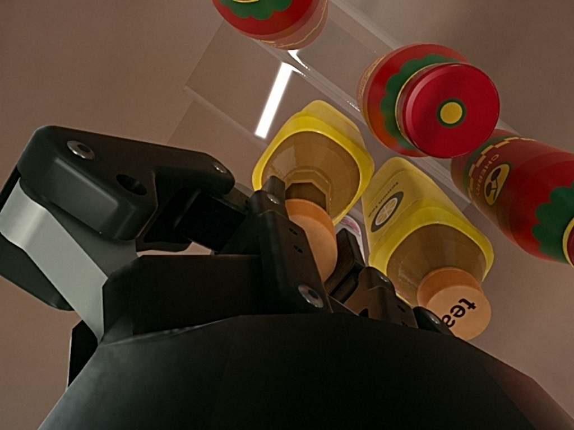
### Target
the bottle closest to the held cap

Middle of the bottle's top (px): [303, 204]
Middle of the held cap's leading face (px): [296, 235]
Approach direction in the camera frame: [0.12, -0.31, 0.94]
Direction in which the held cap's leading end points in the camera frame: [0.04, -0.31, 0.95]
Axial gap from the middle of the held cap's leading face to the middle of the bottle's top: 31 mm
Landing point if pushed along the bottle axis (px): [302, 212]

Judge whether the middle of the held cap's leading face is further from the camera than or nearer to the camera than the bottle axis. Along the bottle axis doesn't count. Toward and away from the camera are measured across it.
Further

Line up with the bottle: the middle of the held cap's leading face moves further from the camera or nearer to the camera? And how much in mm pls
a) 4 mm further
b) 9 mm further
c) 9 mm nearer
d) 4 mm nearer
d

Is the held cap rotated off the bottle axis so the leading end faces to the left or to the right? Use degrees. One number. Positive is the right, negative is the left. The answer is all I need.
-4
